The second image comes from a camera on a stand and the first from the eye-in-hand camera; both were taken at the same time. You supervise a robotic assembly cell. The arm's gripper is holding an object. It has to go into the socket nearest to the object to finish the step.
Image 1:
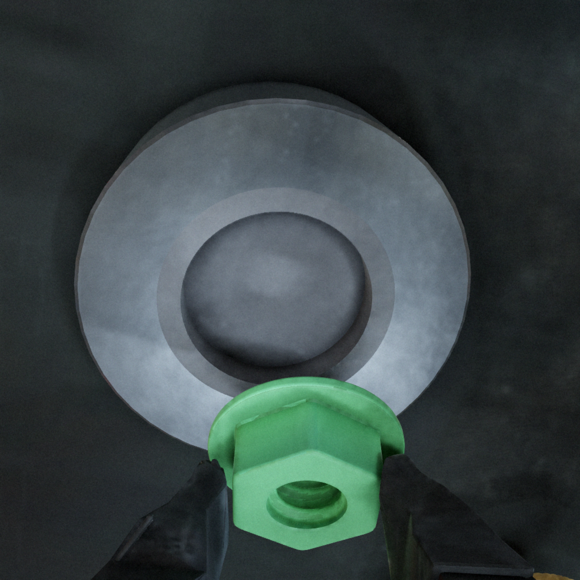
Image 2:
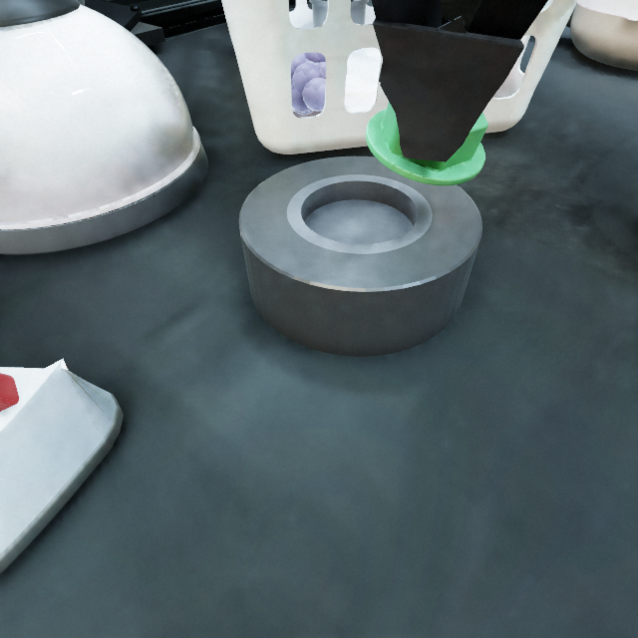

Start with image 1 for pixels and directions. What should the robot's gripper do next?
Tilt the object's tail end 6° right and 12° towards the camera, pivoting on its leading end. Move the object 1.4 mm left and 17.4 mm towards the camera. Then slide it straight in.
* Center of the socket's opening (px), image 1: [277, 303]
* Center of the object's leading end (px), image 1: [305, 444]
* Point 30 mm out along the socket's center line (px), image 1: [289, 388]
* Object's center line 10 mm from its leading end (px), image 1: [306, 492]
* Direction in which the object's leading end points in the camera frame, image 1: [0.01, -0.60, 0.80]
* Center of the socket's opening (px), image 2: [358, 209]
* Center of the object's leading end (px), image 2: [423, 147]
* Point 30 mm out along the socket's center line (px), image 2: [364, 114]
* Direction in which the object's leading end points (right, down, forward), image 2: [-0.15, 0.56, 0.81]
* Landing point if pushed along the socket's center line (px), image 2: [412, 214]
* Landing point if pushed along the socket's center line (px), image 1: [295, 376]
